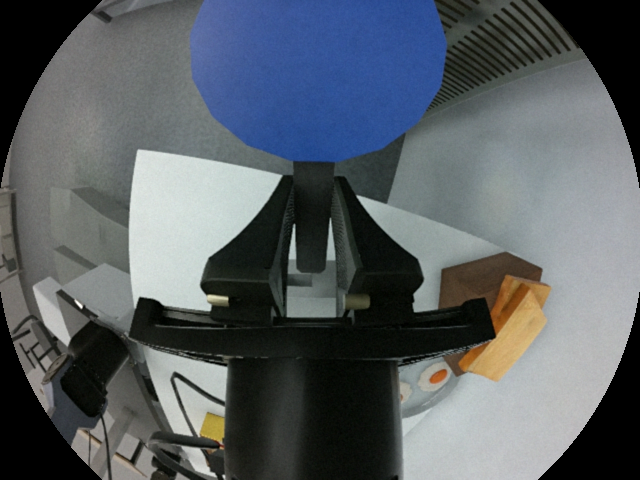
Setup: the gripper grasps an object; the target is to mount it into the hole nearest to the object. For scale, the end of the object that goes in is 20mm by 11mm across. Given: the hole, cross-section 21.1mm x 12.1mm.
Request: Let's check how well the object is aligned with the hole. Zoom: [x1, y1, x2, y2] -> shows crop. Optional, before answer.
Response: [240, 190, 380, 330]
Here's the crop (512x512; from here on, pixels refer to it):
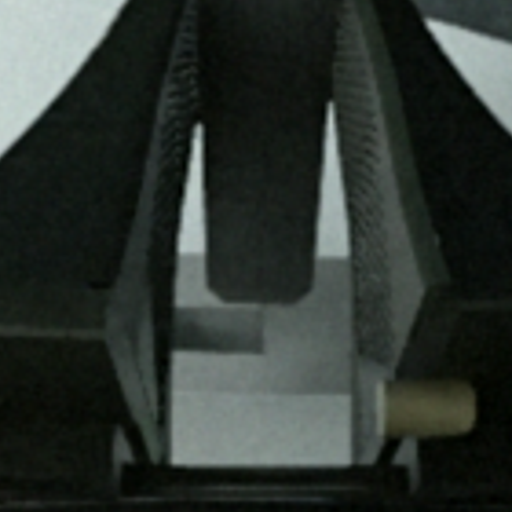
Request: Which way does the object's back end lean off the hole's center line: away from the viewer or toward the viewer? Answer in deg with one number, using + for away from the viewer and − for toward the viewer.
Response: 4
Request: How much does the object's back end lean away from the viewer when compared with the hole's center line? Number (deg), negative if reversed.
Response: 4
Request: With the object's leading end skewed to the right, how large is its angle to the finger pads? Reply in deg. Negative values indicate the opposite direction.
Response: 0
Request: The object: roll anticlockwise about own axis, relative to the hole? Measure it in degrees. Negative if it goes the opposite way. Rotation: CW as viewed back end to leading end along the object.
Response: 0
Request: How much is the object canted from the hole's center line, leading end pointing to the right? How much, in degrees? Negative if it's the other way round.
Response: 1
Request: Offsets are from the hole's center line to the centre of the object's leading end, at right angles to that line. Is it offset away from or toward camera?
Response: Toward
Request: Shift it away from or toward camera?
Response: Away
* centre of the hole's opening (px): (218, 329)
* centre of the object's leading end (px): (259, 295)
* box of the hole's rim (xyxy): [166, 305, 267, 354]
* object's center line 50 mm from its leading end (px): (264, 84)
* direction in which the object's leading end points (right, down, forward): [-0.04, 0.75, 0.66]
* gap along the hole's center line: 15 mm
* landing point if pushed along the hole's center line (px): (257, 338)
